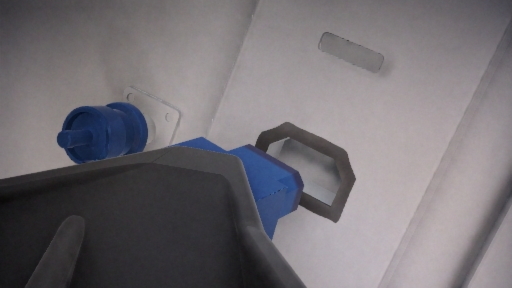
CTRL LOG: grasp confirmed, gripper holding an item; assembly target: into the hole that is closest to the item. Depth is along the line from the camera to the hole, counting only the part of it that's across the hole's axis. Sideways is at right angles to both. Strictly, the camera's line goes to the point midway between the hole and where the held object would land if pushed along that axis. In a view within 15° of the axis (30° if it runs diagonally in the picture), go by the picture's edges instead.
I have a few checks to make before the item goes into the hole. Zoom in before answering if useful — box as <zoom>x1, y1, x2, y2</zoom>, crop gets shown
<zoom>190, 30, 380, 220</zoom>
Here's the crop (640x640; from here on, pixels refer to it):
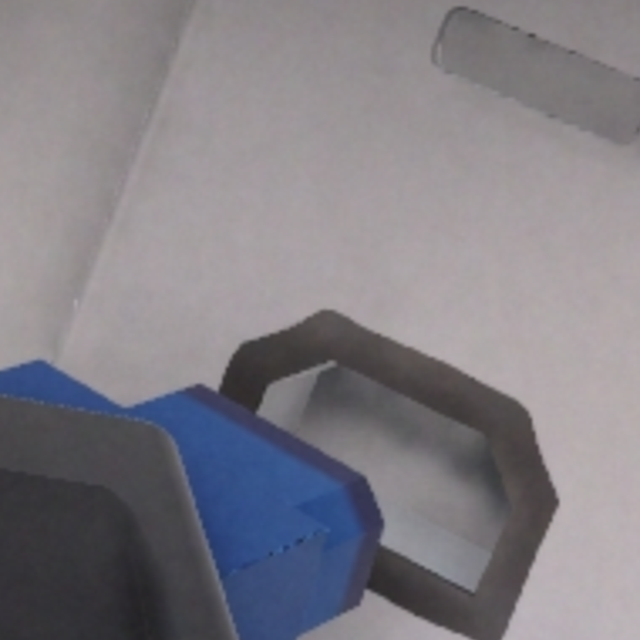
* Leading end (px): (266, 484)
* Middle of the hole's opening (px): (376, 465)
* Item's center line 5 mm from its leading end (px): (213, 505)
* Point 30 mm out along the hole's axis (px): (205, 540)
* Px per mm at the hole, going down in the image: 15.3
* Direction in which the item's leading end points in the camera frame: [0.62, -0.21, 0.76]
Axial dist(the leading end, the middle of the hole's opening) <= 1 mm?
No
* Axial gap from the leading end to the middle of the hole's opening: 13 mm
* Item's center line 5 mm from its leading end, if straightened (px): (236, 496)
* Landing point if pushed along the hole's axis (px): (336, 456)
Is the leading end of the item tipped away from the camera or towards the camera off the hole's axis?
Towards
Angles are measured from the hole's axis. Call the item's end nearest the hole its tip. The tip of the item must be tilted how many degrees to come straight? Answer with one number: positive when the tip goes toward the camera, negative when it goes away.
-19°
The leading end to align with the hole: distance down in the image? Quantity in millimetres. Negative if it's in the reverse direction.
2
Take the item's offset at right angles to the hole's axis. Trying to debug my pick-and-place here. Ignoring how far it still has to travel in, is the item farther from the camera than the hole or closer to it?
Farther
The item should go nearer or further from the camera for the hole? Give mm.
Nearer, 2 mm.
